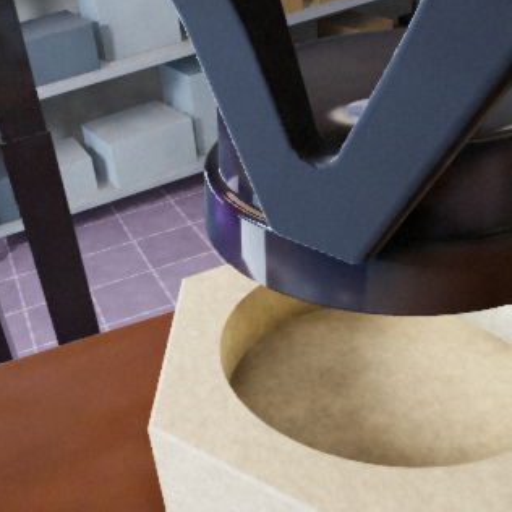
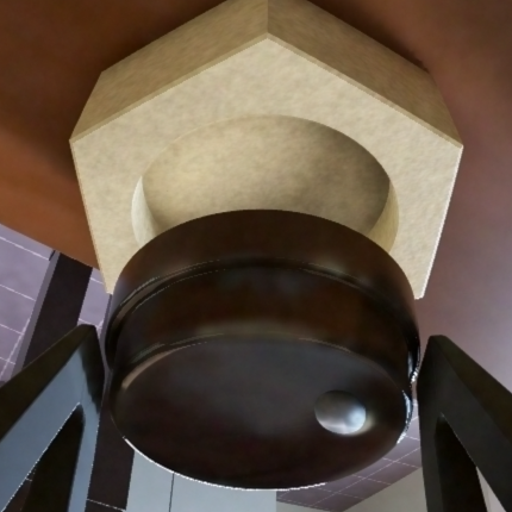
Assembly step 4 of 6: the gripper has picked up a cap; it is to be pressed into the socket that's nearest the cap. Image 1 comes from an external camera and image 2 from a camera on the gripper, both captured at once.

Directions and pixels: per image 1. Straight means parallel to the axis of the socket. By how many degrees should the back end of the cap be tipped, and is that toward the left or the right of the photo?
3°, toward the left.
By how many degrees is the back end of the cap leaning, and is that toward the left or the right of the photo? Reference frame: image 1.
3°, toward the right.
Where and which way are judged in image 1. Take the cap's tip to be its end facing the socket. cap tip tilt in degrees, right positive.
-3
